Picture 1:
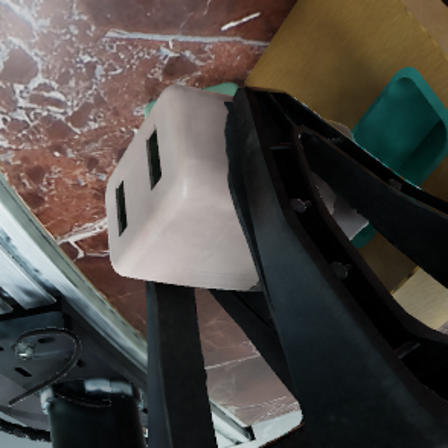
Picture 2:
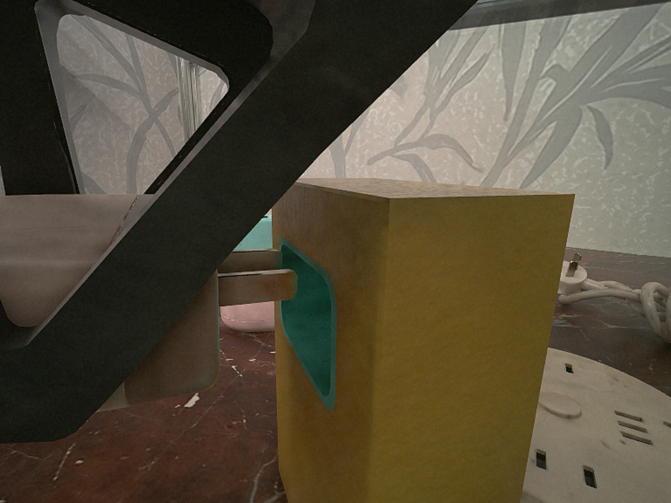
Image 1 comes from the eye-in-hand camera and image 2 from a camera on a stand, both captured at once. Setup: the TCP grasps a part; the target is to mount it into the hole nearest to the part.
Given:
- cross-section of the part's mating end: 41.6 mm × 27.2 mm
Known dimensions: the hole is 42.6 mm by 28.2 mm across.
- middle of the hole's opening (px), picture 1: [380, 158]
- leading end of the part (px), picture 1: [365, 216]
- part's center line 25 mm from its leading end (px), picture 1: [285, 207]
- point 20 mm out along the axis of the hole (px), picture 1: [322, 144]
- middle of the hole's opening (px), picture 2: [300, 309]
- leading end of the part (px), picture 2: [288, 271]
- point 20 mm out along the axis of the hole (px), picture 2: [219, 321]
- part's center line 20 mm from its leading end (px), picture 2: [190, 278]
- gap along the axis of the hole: 5.4 mm
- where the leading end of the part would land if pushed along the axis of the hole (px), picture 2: [312, 269]
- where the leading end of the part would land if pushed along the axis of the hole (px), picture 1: [381, 218]
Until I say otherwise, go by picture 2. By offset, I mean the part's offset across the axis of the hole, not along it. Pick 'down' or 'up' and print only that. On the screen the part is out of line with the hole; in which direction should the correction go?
down
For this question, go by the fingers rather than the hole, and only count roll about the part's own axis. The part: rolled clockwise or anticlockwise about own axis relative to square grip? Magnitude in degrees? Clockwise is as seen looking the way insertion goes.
clockwise, 2 deg
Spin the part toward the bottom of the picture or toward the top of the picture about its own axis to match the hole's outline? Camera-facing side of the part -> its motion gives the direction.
up
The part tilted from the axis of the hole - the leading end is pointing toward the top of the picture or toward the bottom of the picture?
down
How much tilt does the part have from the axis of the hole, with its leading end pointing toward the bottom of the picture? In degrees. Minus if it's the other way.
2
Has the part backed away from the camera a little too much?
No
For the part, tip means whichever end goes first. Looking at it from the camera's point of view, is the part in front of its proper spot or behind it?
front
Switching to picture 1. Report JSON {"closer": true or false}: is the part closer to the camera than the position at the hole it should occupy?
{"closer": true}
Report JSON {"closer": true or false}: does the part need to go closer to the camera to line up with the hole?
{"closer": false}
